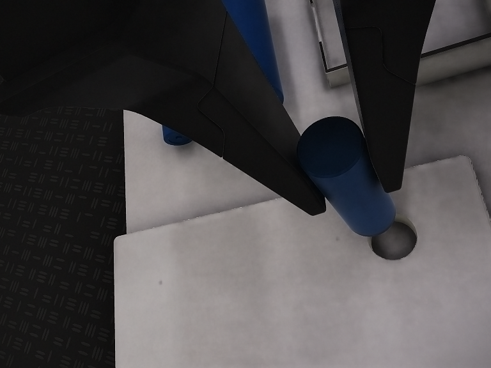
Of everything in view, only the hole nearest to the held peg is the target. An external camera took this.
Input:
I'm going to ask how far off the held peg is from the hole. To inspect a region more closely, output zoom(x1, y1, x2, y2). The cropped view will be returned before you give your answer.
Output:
zoom(280, 90, 480, 290)
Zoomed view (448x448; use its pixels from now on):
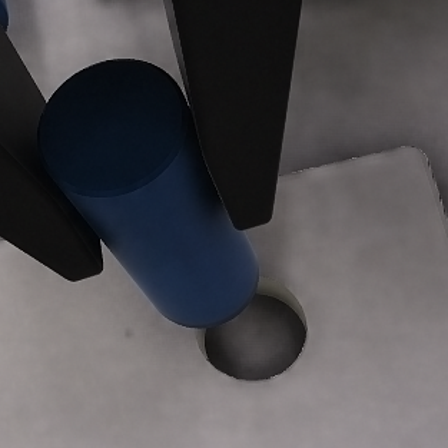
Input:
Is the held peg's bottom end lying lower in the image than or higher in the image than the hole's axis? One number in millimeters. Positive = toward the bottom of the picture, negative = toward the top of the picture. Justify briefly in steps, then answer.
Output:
Bottom at [201, 275], hole at [249, 327]
Gap along the axis ≈ 20.8 mm
Pushed straight in, it lands at [216, 305]
Its miss has a component of 24.1 px toward the top of the picture
Scale that way ≈ 6.15 px/mm
Offset = 24.1 / 6.15 = 3.9 mm
Answer: -3.9
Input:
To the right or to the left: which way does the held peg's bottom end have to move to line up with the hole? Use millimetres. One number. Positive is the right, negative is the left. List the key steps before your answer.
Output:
Bottom at [201, 275], hole at [249, 327]
Gap along the axis ≈ 20.8 mm
Pushed straight in, it lands at [216, 305]
Its miss has a component of 31.3 px to the left
Scale that way ≈ 6.49 px/mm
Offset = 31.3 / 6.49 = 4.8 mm
Answer: 4.8
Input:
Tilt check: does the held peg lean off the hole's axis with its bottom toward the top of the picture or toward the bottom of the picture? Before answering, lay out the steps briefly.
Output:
Bottom at [201, 275]
30 mm back along its center line: [152, 195]
If it were straight, that would be at [172, 215]
The difference has a component of 23.6 px toward the top of the picture
At about 8.07 px/mm, that's 23.6 / 8.07 = 2.9 mm
Its upper end leans asin(2.9 / 30) = 6° that way, so its bottom points toward the bottom of the picture
Answer: Down
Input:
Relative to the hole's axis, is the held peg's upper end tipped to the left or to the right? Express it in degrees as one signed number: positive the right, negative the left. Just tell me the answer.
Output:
-4
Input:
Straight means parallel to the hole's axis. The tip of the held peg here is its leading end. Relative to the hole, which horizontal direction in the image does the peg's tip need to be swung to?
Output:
Left
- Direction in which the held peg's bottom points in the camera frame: [0.43, 0.37, 0.82]
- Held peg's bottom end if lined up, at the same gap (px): [239, 299]
